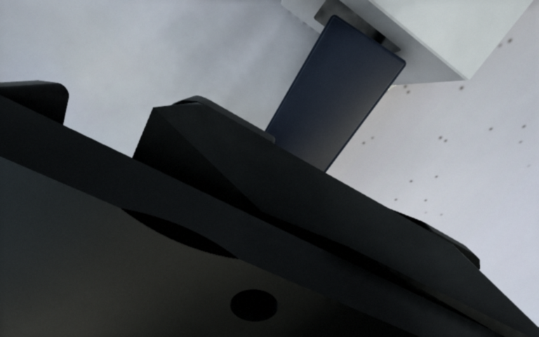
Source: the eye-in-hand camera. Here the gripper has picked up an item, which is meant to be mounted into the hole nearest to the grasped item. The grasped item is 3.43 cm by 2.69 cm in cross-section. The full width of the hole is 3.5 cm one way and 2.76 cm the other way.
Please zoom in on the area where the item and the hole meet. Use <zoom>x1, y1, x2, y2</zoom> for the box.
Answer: <zoom>210, 0, 460, 250</zoom>
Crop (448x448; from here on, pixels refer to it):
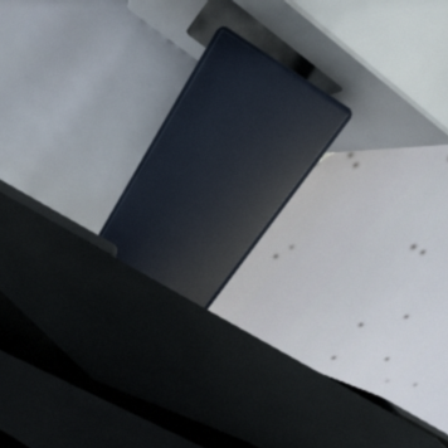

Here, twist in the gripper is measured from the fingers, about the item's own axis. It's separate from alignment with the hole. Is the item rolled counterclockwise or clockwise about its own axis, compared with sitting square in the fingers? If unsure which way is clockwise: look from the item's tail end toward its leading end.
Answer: Counterclockwise

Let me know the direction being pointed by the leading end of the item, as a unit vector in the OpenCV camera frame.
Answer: [0.50, -0.79, -0.36]

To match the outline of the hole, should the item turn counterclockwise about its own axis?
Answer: No

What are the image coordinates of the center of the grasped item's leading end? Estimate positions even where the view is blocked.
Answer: [274, 77]

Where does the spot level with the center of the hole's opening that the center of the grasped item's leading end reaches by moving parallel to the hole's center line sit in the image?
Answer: [280, 68]

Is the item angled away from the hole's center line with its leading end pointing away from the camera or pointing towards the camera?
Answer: Towards

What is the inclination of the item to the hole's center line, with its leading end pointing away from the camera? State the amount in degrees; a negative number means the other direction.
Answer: -7

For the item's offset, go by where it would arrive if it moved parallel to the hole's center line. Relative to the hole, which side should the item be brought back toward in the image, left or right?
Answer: Left

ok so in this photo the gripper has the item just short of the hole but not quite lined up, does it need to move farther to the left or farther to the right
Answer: farther to the left

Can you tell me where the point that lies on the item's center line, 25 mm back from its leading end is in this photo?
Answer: [212, 173]

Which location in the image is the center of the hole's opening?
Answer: [257, 58]

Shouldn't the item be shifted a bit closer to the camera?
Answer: No

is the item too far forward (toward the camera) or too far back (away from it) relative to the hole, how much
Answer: too far forward, 2 mm

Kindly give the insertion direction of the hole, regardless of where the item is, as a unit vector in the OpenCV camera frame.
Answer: [0.52, -0.82, -0.24]

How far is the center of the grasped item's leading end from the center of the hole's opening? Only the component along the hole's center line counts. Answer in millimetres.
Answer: 2 mm
